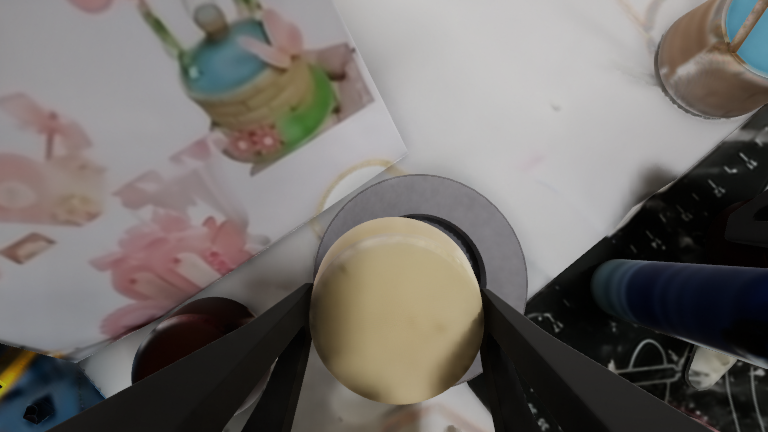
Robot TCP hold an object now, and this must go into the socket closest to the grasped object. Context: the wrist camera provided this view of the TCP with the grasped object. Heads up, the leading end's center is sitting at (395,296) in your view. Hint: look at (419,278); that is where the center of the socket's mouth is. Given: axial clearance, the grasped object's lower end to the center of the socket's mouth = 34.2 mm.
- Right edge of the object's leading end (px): (477,297)
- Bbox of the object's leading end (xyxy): [315, 216, 477, 374]
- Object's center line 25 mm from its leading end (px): (395,320)
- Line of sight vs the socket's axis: 6°
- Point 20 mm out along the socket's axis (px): (422,282)
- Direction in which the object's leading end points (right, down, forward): [0.04, -0.05, 1.00]
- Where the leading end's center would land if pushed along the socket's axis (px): (395,287)
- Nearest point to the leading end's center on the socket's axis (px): (425,286)

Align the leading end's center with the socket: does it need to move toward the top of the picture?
Yes

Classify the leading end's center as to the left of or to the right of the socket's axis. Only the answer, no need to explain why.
Left

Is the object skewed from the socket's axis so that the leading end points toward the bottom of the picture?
No

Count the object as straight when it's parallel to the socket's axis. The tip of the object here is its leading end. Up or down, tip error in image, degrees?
Up 9°
